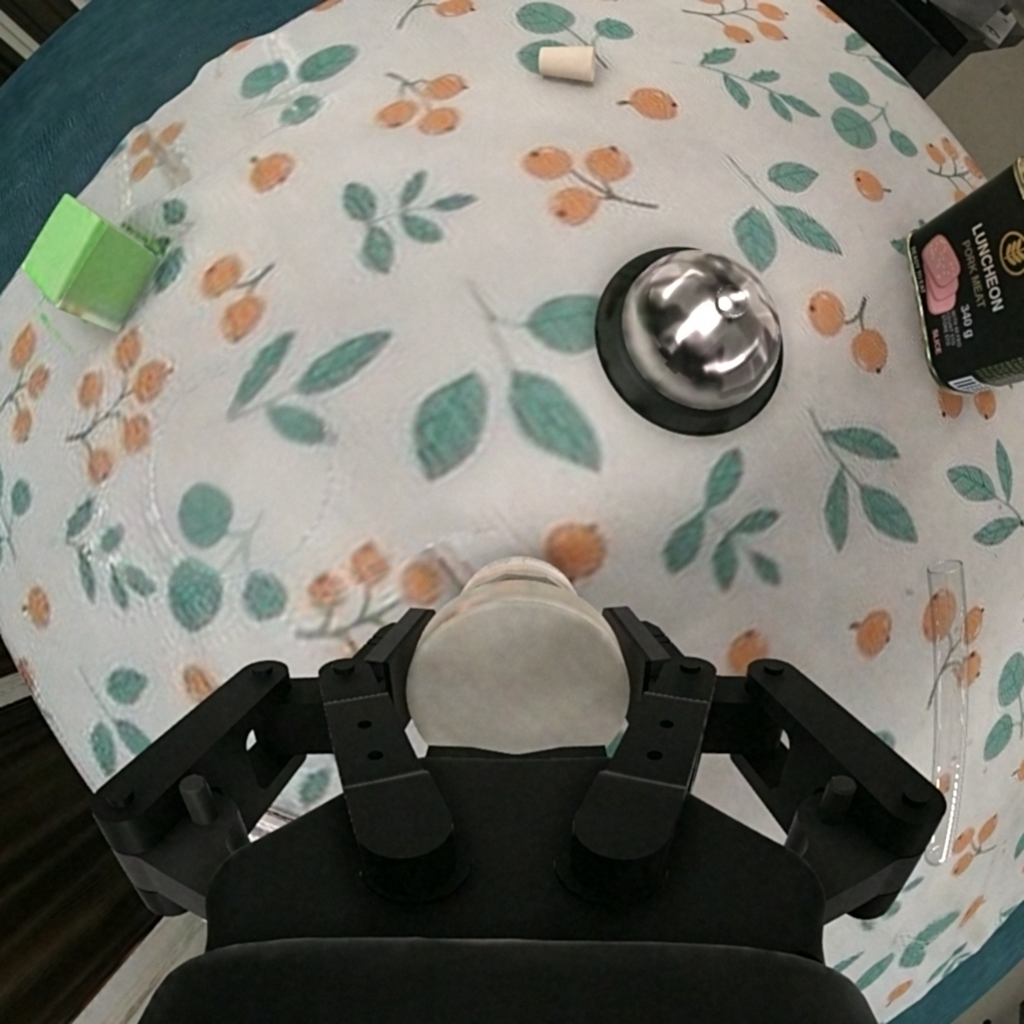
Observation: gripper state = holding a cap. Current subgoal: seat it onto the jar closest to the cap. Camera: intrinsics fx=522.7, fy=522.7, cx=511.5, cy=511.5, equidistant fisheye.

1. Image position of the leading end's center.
(518,677)
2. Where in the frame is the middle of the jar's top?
(518,649)
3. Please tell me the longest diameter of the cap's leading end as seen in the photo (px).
208 px
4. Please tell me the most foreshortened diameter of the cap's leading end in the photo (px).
178 px
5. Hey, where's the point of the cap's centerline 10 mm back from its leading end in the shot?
(517,697)
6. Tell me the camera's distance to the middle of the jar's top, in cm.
16.5 cm
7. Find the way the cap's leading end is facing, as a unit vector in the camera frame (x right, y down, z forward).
[0.02, -0.21, 0.98]
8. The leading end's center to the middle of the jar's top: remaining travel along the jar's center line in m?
0.0271 m
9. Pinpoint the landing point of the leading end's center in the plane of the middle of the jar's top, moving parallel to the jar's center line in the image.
(518,649)
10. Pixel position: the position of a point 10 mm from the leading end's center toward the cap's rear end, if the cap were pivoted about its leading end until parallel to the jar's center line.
(518,691)
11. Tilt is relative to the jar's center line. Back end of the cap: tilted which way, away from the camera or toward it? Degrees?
Away from the camera, 11°
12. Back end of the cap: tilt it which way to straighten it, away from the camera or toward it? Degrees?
Toward the camera, 11°
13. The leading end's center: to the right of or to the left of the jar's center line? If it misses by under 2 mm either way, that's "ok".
ok
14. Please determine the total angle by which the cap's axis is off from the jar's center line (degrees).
11 degrees
